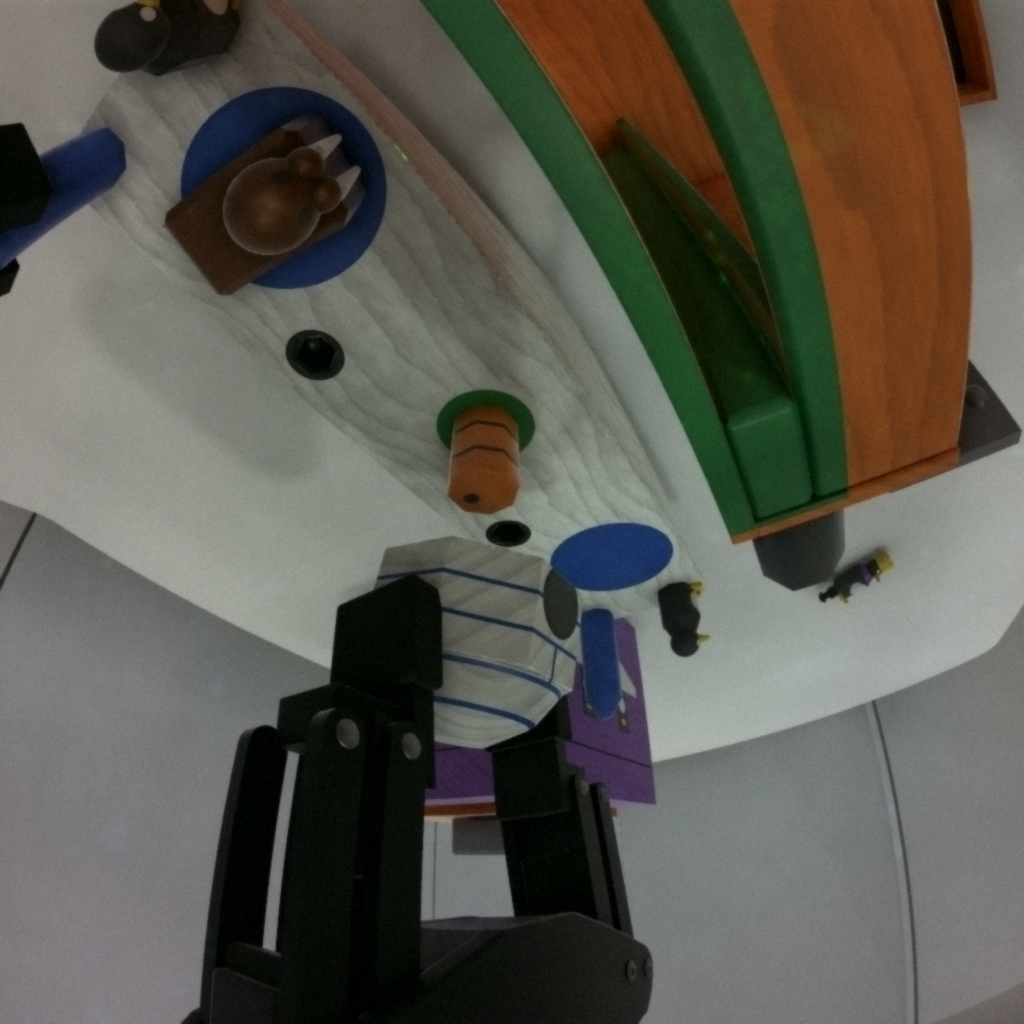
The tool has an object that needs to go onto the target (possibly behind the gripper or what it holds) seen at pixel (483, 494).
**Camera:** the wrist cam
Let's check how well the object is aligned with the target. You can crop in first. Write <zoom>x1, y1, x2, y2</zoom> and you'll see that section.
<zoom>210, 400, 660, 850</zoom>
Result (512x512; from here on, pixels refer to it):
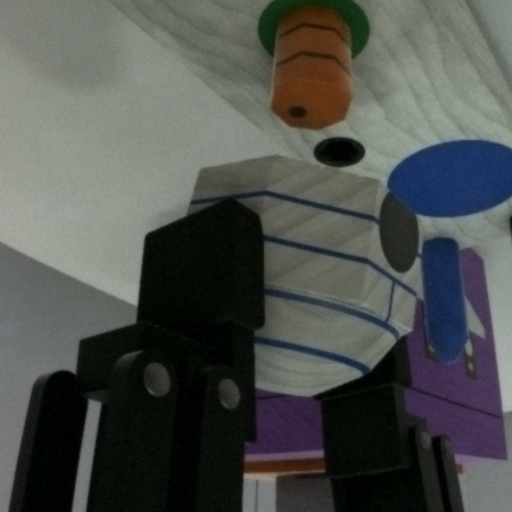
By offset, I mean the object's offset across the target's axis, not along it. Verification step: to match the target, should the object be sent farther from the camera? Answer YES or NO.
NO
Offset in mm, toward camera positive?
-3.5 mm
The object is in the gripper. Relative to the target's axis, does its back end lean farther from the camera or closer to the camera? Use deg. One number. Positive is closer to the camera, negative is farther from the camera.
-7
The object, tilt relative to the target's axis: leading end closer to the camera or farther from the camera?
Closer
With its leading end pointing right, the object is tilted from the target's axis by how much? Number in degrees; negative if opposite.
9
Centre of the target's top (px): [310, 107]
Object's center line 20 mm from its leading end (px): [284, 323]
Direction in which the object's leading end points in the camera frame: [0.15, -0.84, 0.52]
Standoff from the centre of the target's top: 21.1 mm
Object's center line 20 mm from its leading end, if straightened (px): [304, 321]
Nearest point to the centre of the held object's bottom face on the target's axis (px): [308, 202]
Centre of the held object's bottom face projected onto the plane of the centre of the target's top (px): [308, 118]
